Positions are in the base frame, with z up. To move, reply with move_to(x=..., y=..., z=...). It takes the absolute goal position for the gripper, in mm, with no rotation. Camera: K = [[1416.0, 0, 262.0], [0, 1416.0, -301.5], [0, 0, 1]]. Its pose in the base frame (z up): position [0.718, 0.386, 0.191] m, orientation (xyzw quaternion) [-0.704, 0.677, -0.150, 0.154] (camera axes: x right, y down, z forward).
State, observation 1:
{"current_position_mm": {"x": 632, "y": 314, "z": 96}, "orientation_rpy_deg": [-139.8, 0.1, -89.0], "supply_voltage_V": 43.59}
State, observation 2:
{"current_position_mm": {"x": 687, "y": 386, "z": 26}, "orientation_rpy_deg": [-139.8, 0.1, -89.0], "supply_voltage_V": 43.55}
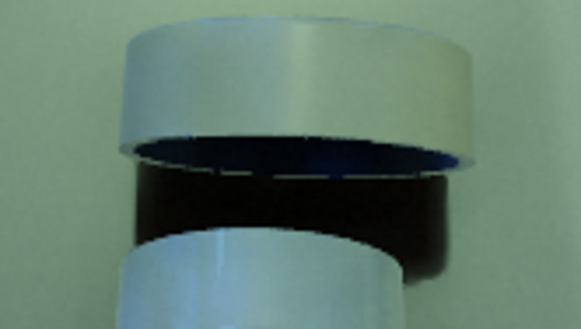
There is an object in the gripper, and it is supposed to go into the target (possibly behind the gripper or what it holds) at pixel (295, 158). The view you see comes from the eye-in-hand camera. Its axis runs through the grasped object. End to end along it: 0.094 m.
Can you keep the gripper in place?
move_to(x=687, y=386, z=26)

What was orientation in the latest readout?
[-139.8, 0.1, -89.0]
